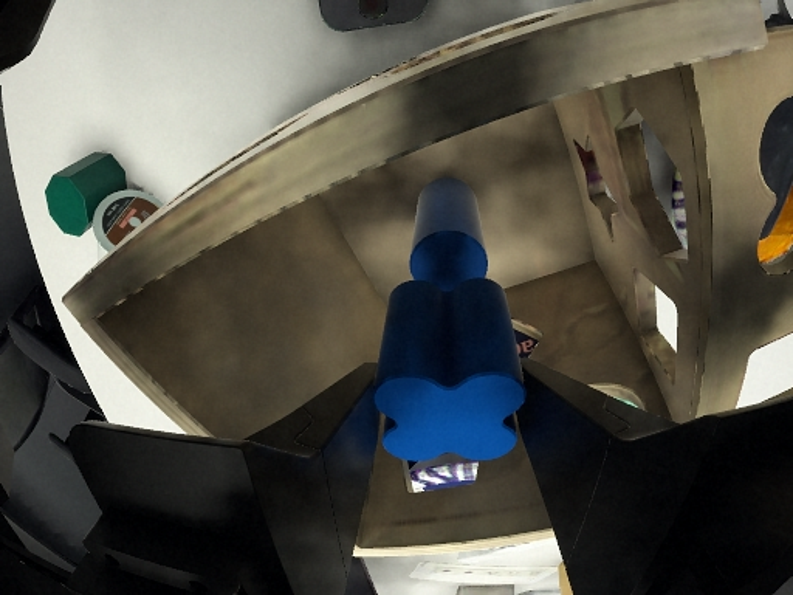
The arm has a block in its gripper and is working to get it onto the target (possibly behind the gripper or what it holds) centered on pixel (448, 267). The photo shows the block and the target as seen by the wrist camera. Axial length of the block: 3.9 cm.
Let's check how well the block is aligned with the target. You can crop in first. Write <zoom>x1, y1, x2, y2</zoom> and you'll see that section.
<zoom>310, 170, 640, 500</zoom>
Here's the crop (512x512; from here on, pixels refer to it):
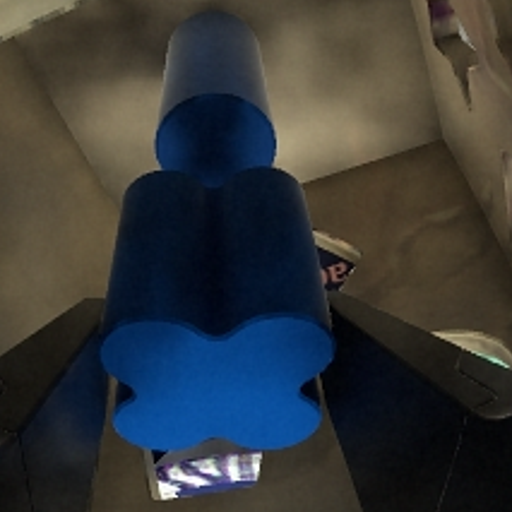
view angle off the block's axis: 39 degrees
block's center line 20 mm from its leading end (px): x=216, y=309
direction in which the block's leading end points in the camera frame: [0.09, -0.58, 0.81]
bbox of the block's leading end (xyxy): [117, 163, 307, 304]
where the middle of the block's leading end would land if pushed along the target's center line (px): x=214, y=170
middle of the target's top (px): x=215, y=149
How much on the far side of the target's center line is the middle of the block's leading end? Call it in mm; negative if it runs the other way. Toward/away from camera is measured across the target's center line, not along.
5.9
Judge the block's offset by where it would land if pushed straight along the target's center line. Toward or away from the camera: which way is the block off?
Away from the camera
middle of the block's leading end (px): x=214, y=240
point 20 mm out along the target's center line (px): x=216, y=200
